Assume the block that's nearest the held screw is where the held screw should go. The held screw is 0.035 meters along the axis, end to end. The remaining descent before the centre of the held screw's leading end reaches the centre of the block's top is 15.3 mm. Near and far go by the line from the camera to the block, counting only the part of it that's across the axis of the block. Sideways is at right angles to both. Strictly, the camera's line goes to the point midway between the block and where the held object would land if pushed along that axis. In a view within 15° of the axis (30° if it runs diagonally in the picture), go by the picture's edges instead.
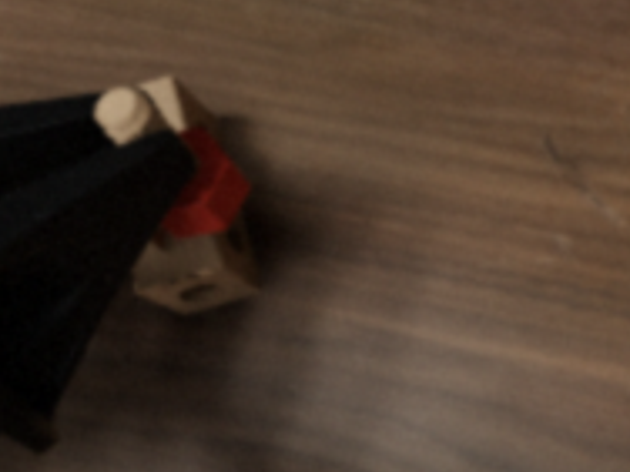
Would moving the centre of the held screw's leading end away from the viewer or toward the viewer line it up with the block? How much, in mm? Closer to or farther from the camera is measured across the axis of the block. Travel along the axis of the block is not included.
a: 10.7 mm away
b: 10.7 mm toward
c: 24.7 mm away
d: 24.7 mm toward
c

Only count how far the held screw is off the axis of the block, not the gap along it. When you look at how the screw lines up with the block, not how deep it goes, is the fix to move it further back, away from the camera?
Yes

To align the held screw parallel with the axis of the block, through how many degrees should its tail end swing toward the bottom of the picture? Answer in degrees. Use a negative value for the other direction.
9

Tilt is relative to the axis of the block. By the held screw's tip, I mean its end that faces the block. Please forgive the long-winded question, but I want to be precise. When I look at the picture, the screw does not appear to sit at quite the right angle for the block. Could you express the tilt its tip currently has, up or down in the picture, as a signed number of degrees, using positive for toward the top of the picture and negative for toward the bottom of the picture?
-9°

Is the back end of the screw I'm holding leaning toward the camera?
No.

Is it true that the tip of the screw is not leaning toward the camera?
No
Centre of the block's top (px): [153, 183]
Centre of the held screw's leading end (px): [203, 197]
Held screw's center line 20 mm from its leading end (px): [158, 149]
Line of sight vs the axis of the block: 36°
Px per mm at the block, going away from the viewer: 3.3
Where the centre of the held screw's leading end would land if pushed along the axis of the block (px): [230, 217]
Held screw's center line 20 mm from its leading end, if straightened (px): [161, 167]
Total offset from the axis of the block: 25.2 mm
